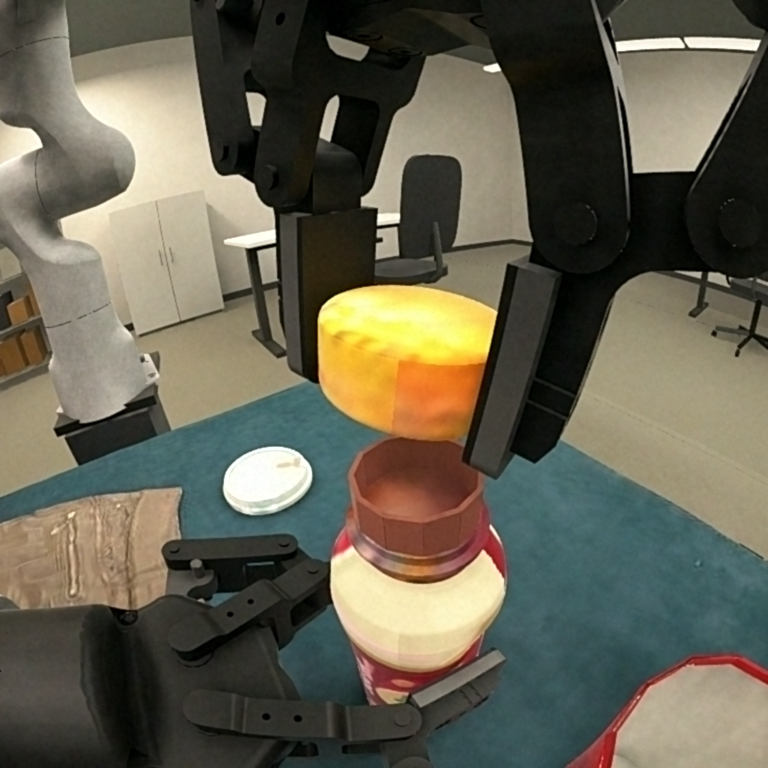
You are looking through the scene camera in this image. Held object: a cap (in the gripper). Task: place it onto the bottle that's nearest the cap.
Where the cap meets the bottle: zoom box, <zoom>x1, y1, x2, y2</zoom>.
<zoom>140, 290, 500, 650</zoom>
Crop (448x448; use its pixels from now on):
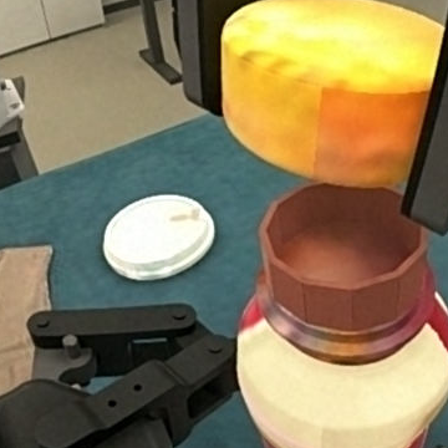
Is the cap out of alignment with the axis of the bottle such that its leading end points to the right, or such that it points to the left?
left
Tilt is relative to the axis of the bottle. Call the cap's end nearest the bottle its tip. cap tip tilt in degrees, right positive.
-9
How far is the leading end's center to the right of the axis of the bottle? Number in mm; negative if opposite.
0
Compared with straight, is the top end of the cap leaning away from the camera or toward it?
Toward
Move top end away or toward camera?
away
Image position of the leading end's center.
(340, 118)
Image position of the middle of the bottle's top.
(344, 225)
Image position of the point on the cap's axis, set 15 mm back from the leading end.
(350, 36)
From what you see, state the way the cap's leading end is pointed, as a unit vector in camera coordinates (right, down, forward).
[-0.07, 0.84, 0.53]
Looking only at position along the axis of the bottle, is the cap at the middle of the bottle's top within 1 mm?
no
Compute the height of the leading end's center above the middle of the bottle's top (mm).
23 mm
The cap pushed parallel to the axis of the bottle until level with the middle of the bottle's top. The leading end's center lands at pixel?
(344, 223)
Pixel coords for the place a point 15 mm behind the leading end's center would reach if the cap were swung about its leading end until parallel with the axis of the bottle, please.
(335, 33)
